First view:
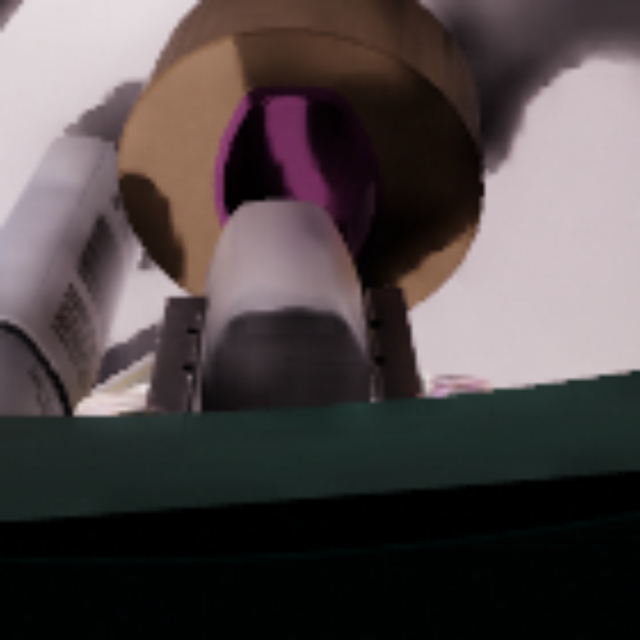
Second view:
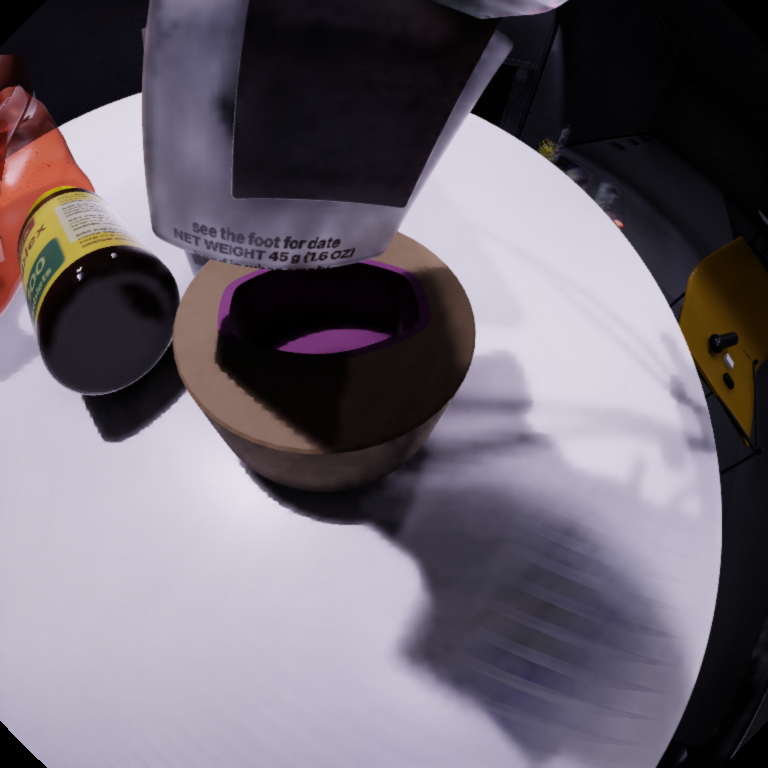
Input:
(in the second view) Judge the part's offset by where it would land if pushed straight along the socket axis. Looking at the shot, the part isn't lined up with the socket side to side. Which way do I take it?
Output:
Right
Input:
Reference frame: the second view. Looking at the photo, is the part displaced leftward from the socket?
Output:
Yes
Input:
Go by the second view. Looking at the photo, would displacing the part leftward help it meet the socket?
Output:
No
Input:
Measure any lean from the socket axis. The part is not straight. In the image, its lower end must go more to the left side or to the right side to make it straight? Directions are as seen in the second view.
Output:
right
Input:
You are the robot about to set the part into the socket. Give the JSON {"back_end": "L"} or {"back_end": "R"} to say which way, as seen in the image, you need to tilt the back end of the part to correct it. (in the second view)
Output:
{"back_end": "L"}
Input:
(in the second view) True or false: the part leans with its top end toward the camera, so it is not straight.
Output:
True
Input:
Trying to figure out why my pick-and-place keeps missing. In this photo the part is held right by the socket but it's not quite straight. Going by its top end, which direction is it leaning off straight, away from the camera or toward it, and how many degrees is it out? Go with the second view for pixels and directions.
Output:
Toward the camera, 9°
